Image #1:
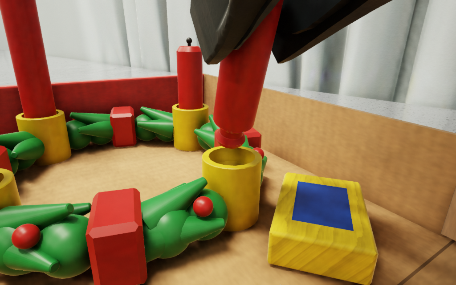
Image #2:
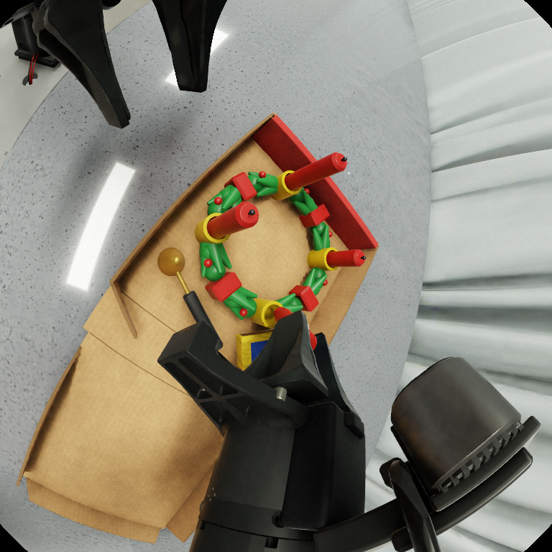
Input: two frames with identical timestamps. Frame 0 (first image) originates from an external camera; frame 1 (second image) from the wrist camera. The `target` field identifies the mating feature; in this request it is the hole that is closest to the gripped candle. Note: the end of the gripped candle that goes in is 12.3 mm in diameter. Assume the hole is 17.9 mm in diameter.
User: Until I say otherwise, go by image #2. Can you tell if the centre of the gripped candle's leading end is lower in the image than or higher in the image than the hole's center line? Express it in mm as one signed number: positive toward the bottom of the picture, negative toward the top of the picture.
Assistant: -3.0
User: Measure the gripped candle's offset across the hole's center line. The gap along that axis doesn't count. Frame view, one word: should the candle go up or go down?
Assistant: down
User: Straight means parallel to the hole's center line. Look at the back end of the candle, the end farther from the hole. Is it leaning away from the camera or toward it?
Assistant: Toward it
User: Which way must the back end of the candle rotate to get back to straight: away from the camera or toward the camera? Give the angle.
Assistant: Away from the camera, 11°
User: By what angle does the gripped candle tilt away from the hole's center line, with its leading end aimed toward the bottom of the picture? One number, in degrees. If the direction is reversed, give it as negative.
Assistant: -16
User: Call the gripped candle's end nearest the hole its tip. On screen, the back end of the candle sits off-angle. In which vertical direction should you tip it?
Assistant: Up
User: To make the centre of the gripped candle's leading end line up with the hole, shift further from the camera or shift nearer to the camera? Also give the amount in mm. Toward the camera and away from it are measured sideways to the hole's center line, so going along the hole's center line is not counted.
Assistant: nearer, 2.5 mm
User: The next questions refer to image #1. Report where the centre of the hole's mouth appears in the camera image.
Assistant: (232, 155)
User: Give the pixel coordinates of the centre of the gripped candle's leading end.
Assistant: (229, 140)
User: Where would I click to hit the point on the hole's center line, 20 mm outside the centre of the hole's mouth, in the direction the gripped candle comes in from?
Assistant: (233, 106)
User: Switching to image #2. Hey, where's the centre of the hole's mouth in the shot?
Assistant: (273, 314)
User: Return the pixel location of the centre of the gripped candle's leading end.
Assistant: (280, 312)
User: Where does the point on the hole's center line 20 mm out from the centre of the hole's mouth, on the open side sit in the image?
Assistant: (286, 318)
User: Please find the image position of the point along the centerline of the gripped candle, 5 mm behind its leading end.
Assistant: (281, 315)
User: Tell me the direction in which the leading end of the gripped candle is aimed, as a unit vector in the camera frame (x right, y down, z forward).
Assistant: [-0.28, -0.23, 0.93]
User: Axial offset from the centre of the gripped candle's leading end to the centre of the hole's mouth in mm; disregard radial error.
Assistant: 5.3 mm
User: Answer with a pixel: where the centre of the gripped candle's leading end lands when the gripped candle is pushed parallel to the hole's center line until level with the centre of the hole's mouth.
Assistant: (276, 312)
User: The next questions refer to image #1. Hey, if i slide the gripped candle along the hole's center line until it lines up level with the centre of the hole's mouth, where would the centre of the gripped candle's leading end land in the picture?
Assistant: (229, 152)
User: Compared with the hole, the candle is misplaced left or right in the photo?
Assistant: Left
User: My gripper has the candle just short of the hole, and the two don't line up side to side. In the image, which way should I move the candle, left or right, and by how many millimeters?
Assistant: Right, 1.1 mm
